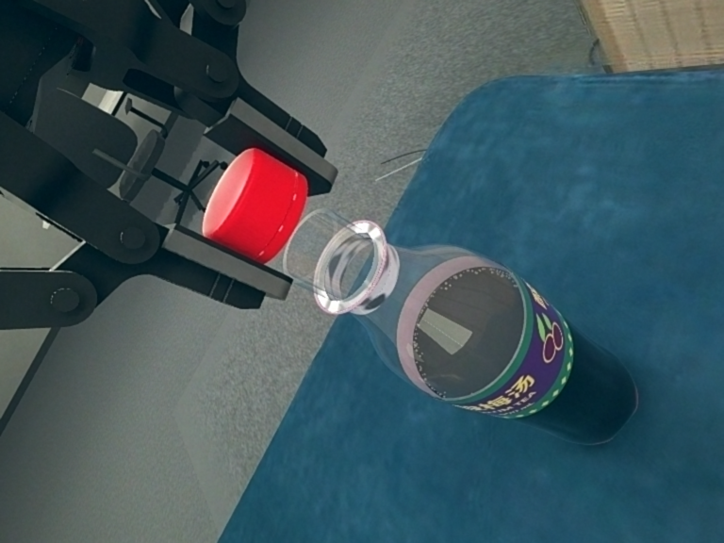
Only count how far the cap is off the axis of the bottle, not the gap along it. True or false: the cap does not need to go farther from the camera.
True
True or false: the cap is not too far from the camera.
False
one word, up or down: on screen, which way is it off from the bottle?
up
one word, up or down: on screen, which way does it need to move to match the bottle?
down
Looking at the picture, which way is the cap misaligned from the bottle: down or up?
Up
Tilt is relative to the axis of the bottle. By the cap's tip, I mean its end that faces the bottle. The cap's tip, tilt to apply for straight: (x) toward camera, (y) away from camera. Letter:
y
